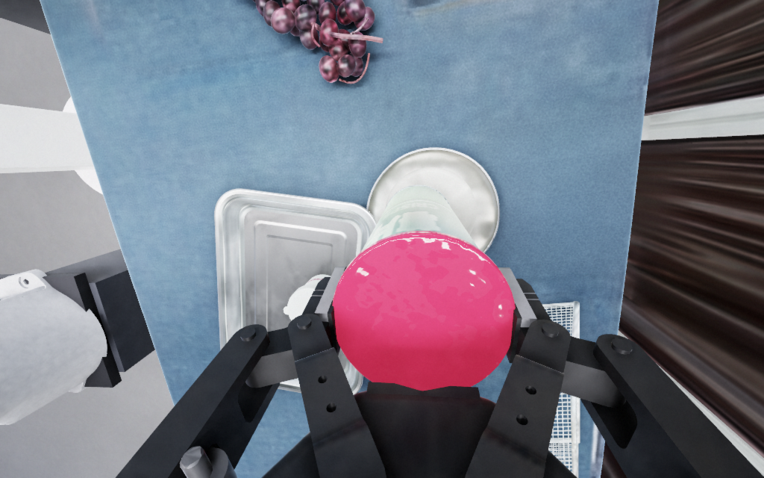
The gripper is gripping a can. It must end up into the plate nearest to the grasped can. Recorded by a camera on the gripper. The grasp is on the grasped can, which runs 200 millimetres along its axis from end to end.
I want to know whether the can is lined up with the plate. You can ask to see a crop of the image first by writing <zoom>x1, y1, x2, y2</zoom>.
<zoom>260, 70, 590, 400</zoom>
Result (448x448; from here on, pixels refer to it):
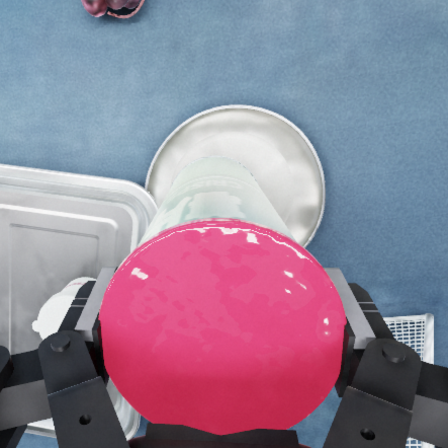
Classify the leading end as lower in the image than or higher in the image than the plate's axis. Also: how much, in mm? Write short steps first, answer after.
Leading end at (214, 201), plate at (233, 198)
Gap along the axis ≈ 9.4 mm
Pushed straight in, it lands at (214, 199)
Its miss has a component of 1.0 px down in the image
Scale that way ≈ 1.28 px/mm
Offset = 1.0 / 1.28 = 0.8 mm
=> lower, 0.8 mm
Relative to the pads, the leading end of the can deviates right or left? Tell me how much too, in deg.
0°
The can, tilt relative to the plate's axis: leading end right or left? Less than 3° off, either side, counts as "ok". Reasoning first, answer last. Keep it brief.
Leading end at (214, 201)
50 mm back along its center line: (214, 217)
If it were straight, that would be at (214, 217)
The difference has a component of 0.3 px right
At about 1.59 px/mm, that's 0.3 / 1.59 = 0.2 mm
Its back end leans asin(0.2 / 50) = 0° that way
=> ok
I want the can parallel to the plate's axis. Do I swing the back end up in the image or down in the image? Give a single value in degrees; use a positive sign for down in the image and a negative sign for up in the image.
0
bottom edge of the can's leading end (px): (212, 245)
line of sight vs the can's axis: 11°
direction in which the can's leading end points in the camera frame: [0.11, -0.26, 0.96]
